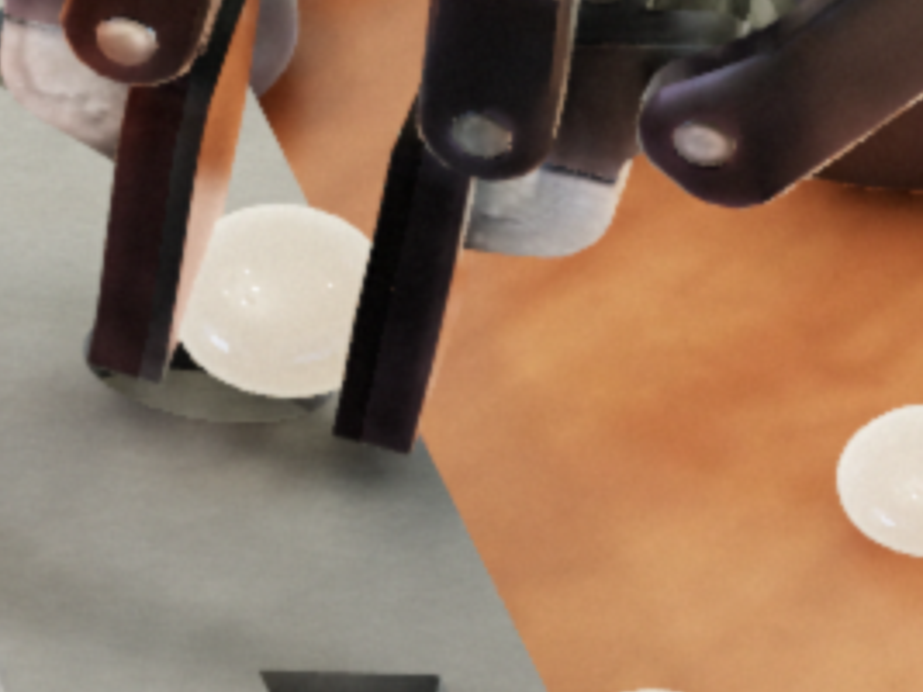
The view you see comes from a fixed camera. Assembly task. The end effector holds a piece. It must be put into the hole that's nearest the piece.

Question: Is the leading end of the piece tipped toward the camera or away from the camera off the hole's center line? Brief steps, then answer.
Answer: If it were straight, the piece would be seen about 65° from end-on
It's seen about 43° from end-on
Its back end leans 65 - 43 = 22° toward the camera, so its leading end points away from the camera
Answer: Away
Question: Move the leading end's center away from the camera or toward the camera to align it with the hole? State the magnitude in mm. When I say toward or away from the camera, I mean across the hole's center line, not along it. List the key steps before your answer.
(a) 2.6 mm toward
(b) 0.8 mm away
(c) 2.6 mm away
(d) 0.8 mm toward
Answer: Leading end at [277, 333], hole at [209, 364]
Gap along the axis ≈ 5.3 mm
Pushed straight in, it lands at [268, 387]
Its miss has a component of 12.9 px toward the camera
Scale that way ≈ 4.95 px/mm
Offset = 12.9 / 4.95 = 2.6 mm
Answer: c
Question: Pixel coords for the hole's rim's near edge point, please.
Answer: [200, 420]
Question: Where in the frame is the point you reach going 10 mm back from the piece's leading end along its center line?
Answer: [291, 254]
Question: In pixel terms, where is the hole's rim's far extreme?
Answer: [219, 310]
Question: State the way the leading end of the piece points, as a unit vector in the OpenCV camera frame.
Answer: [-0.15, 0.70, 0.70]
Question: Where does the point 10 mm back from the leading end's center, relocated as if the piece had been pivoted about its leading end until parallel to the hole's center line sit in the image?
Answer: [295, 230]
